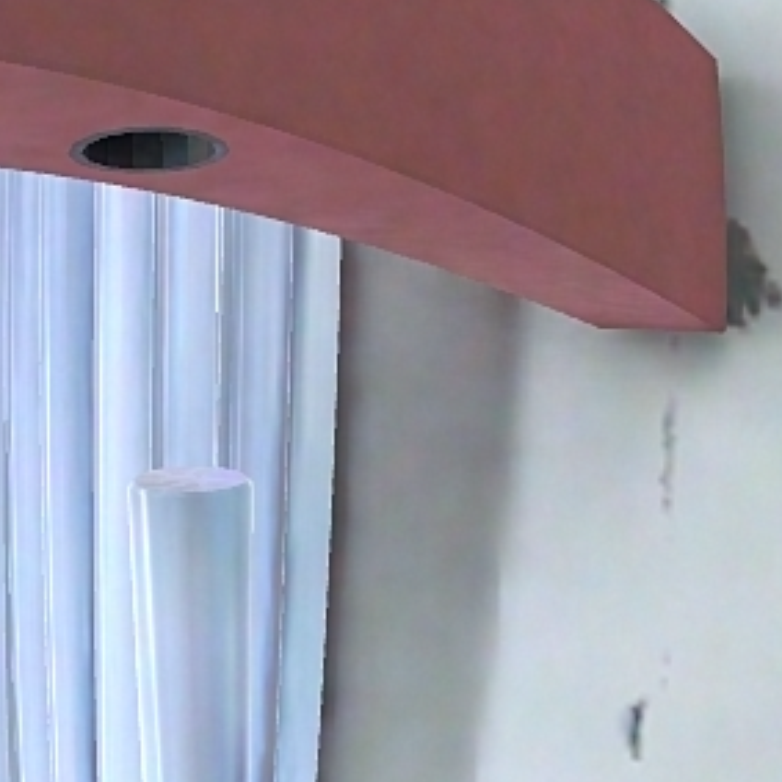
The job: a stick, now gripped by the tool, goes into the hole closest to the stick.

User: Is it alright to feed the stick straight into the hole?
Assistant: No. Swing the stick's back end 15 deg to the near side, pivoting on its leading end. Shift the stick 2 mm left and 7 mm to the far side. Then slide it straight in.
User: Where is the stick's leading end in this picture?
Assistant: [190, 478]
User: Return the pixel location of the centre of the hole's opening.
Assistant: [148, 151]
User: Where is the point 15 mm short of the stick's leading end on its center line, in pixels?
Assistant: [194, 688]
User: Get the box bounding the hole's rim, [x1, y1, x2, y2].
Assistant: [82, 131, 215, 169]
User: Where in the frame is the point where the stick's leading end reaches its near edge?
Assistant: [191, 493]
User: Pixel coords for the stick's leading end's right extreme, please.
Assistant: [253, 477]
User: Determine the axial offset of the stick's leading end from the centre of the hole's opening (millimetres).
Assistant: 25 mm
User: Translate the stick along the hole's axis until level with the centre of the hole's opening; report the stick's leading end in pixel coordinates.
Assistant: [184, 115]
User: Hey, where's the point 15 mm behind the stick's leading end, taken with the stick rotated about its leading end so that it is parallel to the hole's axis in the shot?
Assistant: [193, 706]
